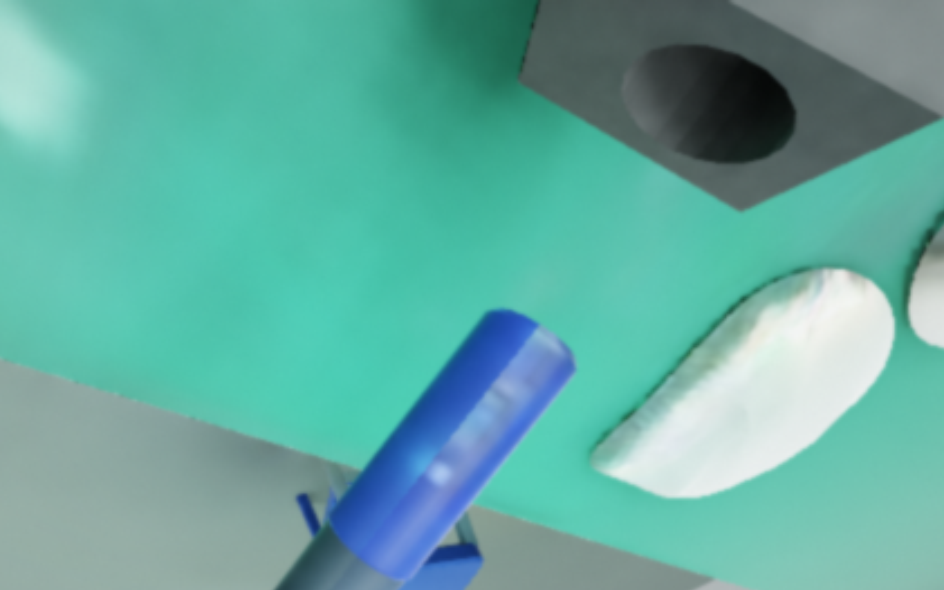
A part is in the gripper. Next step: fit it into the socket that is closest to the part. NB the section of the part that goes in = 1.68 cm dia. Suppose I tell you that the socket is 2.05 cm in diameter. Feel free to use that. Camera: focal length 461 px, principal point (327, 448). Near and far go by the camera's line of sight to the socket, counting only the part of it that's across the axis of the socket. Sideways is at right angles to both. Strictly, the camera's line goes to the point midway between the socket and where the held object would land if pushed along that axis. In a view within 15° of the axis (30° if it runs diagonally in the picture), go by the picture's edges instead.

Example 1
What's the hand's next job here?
Swing the part's rear end 8° to the far side, pivoting on its leading end. Shift the part 4 mm to the near side. Then slide it straight in.
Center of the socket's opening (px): (700, 110)
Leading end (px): (533, 336)
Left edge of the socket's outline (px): (623, 74)
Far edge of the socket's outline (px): (670, 149)
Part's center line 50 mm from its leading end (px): (342, 577)
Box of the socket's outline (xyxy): [621, 44, 795, 163]
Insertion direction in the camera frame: [0.52, -0.80, -0.31]
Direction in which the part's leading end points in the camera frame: [0.58, -0.79, -0.18]
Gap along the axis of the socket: 32 mm
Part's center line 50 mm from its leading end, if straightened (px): (357, 568)
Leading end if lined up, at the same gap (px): (532, 332)
